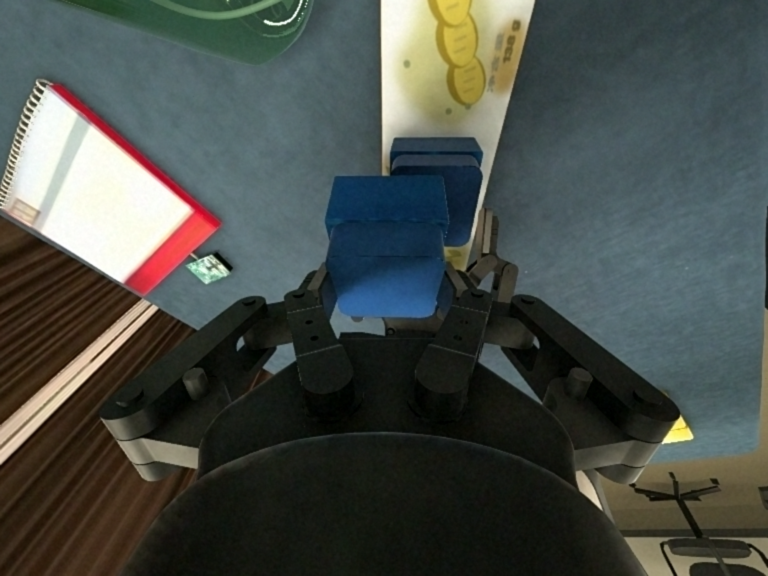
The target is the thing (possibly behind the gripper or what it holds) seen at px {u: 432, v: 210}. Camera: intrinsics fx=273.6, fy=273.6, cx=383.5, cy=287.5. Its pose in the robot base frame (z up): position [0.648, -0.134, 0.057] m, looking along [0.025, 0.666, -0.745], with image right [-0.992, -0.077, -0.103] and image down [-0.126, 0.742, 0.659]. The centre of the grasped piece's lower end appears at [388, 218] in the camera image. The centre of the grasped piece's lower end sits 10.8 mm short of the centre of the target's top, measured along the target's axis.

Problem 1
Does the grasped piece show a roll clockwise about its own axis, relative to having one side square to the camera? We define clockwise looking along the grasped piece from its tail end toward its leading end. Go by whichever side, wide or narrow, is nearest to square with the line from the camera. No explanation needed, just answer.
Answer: No
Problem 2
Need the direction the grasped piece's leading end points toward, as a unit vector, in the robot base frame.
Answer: [0.08, -0.24, -0.97]
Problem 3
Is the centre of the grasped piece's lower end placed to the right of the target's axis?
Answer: No
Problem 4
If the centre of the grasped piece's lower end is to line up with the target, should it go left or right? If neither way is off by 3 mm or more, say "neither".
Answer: Right
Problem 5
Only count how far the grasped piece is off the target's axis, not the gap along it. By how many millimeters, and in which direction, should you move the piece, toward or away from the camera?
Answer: 2.1 mm toward the camera
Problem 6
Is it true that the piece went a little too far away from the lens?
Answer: Yes
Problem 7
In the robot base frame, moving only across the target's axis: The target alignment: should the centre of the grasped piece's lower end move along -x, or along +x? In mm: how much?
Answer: -x, 29.1 mm
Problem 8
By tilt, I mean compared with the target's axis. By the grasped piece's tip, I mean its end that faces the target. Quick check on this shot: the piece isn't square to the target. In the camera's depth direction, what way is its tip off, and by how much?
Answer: Toward the camera, 14°
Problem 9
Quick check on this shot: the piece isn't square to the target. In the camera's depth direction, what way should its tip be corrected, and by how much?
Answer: Away from the camera, 14°
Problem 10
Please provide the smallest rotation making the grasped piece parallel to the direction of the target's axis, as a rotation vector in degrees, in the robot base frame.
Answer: [14, 5, 0]
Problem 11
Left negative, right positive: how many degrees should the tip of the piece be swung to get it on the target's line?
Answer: 4°
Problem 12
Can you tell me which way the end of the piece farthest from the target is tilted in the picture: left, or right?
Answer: Right
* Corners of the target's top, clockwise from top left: [389, 164], [486, 165], [468, 247], [390, 245]
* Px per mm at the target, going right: 1.5
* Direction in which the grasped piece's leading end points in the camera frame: [0.03, -0.83, 0.56]
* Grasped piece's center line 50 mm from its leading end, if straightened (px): [380, 261]
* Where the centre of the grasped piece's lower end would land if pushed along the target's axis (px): [390, 211]
